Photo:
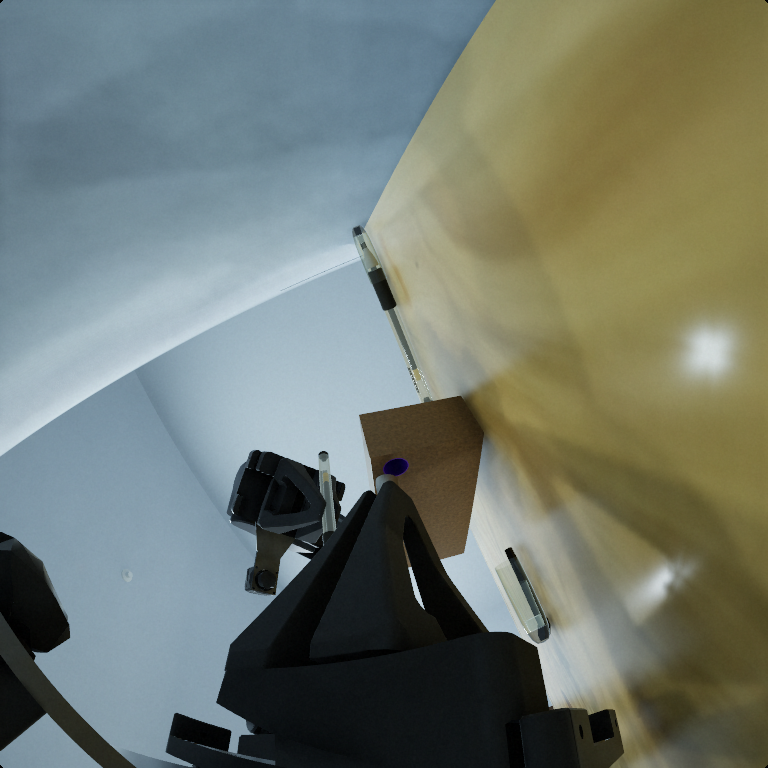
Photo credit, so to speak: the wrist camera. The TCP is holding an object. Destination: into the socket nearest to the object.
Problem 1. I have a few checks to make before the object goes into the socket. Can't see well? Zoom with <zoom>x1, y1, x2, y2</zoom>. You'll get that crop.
<zoom>330, 430, 430, 530</zoom>
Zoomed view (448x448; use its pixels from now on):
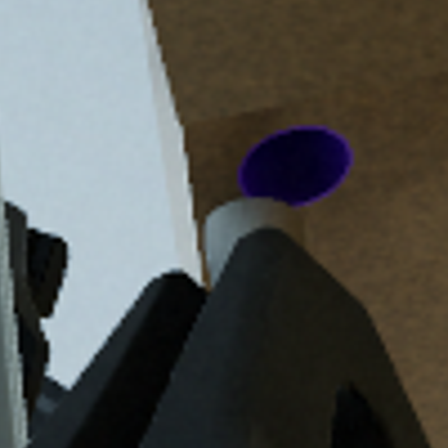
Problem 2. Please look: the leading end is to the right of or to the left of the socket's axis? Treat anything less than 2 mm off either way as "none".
Left
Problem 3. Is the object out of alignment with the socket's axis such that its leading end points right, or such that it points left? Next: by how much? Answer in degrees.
Right, 11.1°
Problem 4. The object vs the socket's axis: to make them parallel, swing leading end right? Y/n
No
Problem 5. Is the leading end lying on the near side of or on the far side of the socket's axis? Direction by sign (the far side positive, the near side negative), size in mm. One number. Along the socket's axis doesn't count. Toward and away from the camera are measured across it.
4.0
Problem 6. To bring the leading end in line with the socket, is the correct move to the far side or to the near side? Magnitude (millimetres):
Near side, 4.0 mm
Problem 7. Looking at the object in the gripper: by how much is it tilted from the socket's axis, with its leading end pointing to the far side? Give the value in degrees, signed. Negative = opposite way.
-4.0
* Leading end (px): [255, 227]
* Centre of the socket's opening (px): [295, 168]
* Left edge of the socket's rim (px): [242, 184]
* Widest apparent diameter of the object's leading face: 101 px
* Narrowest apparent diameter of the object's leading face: 58 px
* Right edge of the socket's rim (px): [347, 151]
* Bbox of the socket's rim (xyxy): [241, 128, 348, 205]
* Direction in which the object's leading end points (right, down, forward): [-0.03, -0.64, 0.77]
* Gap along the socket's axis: 1.7 mm
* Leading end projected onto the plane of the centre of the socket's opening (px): [251, 213]
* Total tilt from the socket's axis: 11.8°
